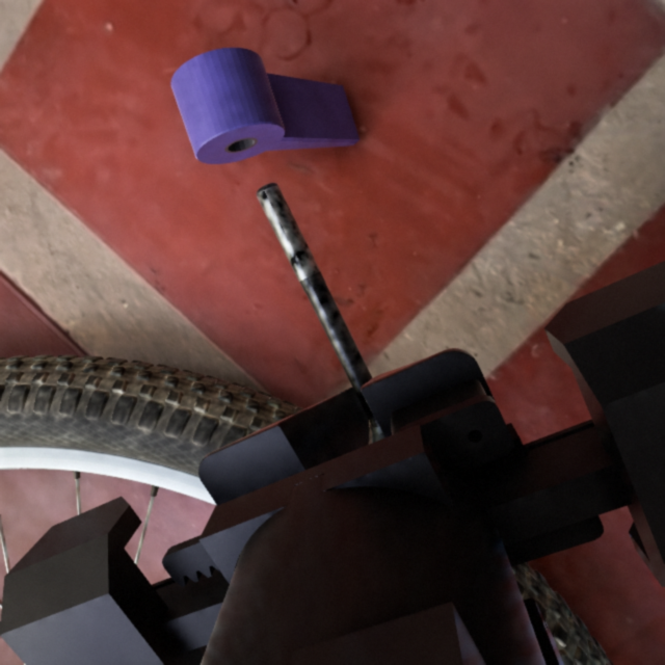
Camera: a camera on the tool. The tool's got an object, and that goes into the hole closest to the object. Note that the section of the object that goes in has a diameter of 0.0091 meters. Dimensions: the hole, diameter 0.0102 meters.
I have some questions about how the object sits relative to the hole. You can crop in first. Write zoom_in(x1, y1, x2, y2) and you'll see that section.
zoom_in(170, 100, 330, 260)
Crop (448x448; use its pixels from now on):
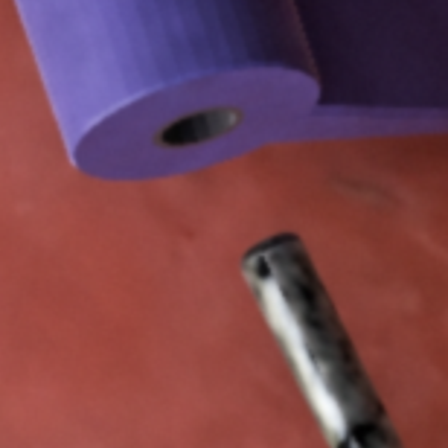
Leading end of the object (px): (266, 245)
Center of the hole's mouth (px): (198, 127)
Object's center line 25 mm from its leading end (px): (349, 412)
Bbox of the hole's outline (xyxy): [160, 110, 236, 144]
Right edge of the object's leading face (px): (297, 230)
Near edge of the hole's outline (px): (193, 114)
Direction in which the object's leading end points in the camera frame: [-0.44, -0.89, -0.09]
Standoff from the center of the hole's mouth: 16.3 mm
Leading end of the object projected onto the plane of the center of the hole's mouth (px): (227, 127)
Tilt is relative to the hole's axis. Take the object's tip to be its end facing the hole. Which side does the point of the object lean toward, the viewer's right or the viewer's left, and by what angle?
The viewer's left, 8°
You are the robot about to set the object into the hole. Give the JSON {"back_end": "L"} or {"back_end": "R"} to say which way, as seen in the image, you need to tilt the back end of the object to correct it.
{"back_end": "L"}
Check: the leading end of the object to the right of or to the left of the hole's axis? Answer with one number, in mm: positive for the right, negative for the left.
3.7
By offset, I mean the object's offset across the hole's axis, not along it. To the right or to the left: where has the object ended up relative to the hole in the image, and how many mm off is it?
To the right, 3.7 mm
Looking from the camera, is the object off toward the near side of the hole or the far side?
Far side
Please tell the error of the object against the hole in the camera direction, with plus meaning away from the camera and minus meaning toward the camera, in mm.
+3.2 mm
